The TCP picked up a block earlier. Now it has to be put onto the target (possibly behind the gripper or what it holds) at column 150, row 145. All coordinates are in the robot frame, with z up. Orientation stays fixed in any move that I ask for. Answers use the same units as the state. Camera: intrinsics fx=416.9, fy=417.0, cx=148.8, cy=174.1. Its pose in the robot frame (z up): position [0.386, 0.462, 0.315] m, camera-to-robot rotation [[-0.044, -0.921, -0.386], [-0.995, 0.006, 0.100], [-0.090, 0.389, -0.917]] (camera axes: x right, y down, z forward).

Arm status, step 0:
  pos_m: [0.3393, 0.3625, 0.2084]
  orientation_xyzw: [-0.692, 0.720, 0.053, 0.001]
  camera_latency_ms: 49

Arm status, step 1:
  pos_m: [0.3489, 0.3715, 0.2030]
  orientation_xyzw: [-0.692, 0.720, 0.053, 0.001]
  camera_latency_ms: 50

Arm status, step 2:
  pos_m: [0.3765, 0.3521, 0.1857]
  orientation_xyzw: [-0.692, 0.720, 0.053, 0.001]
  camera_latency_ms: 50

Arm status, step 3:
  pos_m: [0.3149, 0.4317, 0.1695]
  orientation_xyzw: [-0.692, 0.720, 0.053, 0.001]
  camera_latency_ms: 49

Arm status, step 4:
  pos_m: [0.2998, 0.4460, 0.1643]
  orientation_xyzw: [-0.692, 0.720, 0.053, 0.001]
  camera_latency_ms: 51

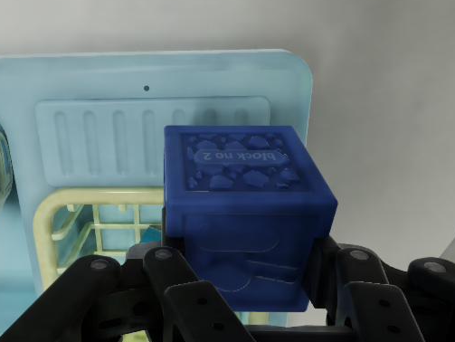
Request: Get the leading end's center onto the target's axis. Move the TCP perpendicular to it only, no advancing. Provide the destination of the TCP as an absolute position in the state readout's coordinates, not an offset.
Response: [0.3022, 0.4824, 0.1643]
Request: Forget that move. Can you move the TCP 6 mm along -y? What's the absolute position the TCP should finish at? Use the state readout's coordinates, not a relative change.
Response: [0.2998, 0.4400, 0.1643]
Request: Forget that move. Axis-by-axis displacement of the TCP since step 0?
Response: [-0.0395, 0.0835, -0.0441]
